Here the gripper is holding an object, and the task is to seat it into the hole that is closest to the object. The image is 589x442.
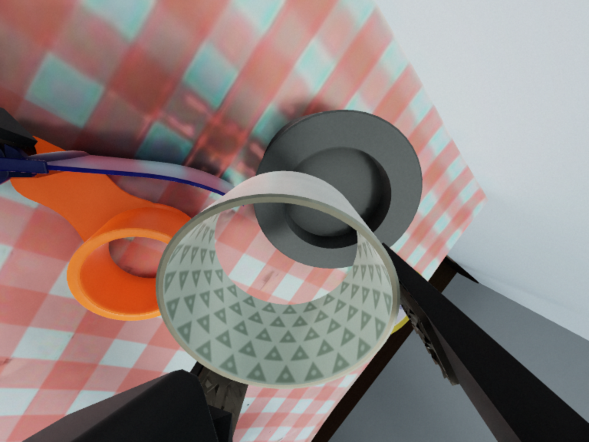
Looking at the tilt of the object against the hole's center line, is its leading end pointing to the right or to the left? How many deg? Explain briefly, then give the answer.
Leading end at (285, 248)
30 mm back along its center line: (280, 284)
If it were straight, that would be at (280, 290)
The difference has a component of 1.2 px to the right
At about 2.46 px/mm, that's 1.2 / 2.46 = 0.5 mm
Its rear end leans asin(0.5 / 30) = 1° that way, so its leading end points to the left
Final answer: Left, 1°

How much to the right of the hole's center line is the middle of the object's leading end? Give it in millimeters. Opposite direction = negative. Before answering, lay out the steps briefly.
Leading end at (285, 248), hole at (335, 203)
Gap along the axis ≈ 59.4 mm
Pushed straight in, it lands at (290, 204)
Its miss has a component of 45.0 px to the left
Scale that way ≈ 1.29 px/mm
Offset = 45.0 / 1.29 = 34.9 mm
Final answer: -34.9

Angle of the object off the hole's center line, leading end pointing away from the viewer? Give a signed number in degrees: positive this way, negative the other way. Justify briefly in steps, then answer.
If it were straight, the object would be seen about 35° from end-on
It's seen about 29° from end-on
Its rear end leans 35 - 29 = 6° toward the viewer, so its leading end points away from the viewer
Final answer: 6
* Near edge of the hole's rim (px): (330, 147)
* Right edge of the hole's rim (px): (391, 195)
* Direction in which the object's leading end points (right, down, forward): [0.03, -0.36, 0.93]
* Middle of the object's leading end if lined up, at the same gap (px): (352, 246)
